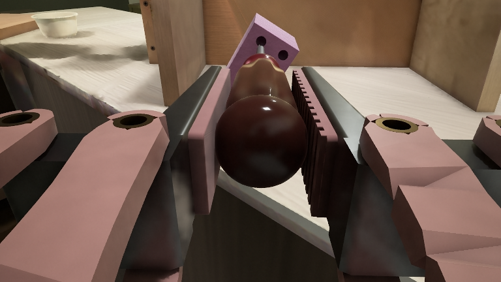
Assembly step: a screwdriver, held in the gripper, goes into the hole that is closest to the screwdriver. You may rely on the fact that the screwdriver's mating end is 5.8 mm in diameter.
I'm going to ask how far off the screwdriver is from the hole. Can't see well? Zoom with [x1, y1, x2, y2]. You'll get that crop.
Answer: [210, 0, 310, 100]
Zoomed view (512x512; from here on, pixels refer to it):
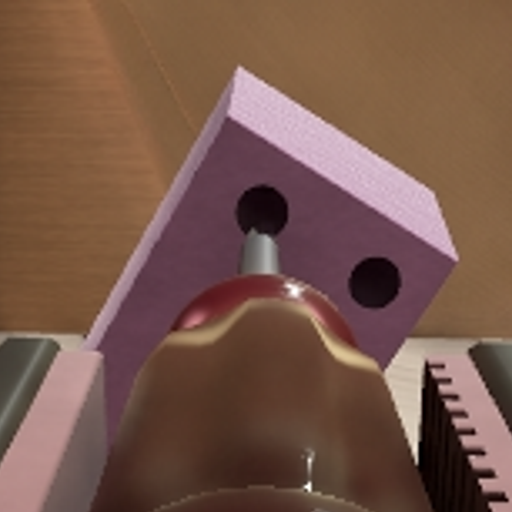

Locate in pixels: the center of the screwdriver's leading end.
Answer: (259, 246)

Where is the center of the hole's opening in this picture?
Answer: (262, 213)

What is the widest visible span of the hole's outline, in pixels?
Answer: 55 px

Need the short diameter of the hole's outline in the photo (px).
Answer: 53 px

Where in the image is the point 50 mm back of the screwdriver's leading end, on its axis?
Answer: (259, 294)

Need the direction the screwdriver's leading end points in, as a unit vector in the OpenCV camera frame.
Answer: [0.03, -0.41, 0.91]

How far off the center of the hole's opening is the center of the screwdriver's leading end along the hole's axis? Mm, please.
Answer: Can't tell exactly when looking along the axis: about 10 to 38 mm. A look from the side would settle it.

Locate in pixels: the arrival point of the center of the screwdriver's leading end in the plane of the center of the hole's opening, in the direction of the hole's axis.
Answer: (260, 224)

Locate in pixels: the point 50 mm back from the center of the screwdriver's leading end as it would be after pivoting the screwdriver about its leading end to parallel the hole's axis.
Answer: (252, 338)

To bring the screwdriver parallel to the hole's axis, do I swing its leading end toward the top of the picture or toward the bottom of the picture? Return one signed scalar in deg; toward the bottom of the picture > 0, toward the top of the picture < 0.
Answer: -6

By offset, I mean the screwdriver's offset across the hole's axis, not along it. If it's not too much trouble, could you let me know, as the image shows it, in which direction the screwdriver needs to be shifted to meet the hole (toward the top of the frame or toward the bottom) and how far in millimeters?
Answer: Toward the top of the frame, 1.9 mm

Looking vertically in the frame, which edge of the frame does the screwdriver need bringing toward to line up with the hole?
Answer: The top edge

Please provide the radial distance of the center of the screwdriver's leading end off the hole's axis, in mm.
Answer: 1.9 mm
